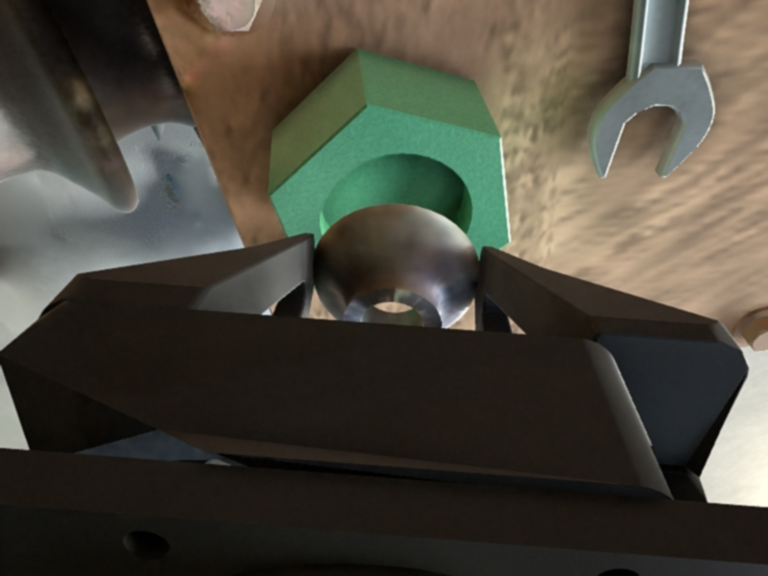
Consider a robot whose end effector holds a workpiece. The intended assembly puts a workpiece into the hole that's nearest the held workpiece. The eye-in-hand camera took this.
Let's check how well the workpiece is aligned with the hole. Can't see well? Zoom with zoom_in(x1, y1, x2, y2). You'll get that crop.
zoom_in(220, 80, 500, 360)
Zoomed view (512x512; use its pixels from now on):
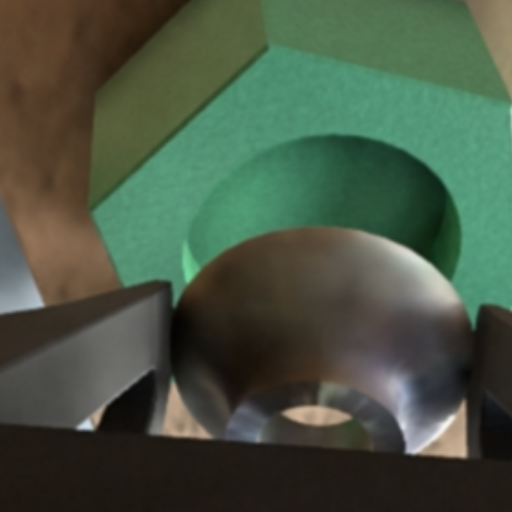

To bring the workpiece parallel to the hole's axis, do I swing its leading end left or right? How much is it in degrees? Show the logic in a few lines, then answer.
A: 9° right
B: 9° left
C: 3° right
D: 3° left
Leading end at [321, 342]
10 mm back along its center line: [318, 391]
If it were straight, that would be at [330, 390]
The difference has a component of 11.6 px left
At about 7.38 px/mm, that's 11.6 / 7.38 = 1.6 mm
Its back end leans asin(1.6 / 10) = 9° that way, so its leading end points right
Answer: B

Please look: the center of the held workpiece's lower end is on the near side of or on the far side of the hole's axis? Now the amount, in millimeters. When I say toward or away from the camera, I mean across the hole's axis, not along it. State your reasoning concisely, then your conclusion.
Leading end at [321, 342], hole at [323, 257]
Gap along the axis ≈ 23.7 mm
Pushed straight in, it lands at [304, 242]
Its miss has a component of 18.1 px to the near side
Scale that way ≈ 5.03 px/mm
Offset = 18.1 / 5.03 = 3.6 mm
Answer: 3.6 mm to the near side
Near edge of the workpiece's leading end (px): [299, 220]
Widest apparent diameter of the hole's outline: 281 px
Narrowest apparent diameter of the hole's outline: 222 px
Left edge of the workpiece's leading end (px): [177, 352]
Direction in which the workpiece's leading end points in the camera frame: [0.06, -0.69, 0.72]
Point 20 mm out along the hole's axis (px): [338, 339]
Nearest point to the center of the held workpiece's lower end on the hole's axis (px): [342, 357]
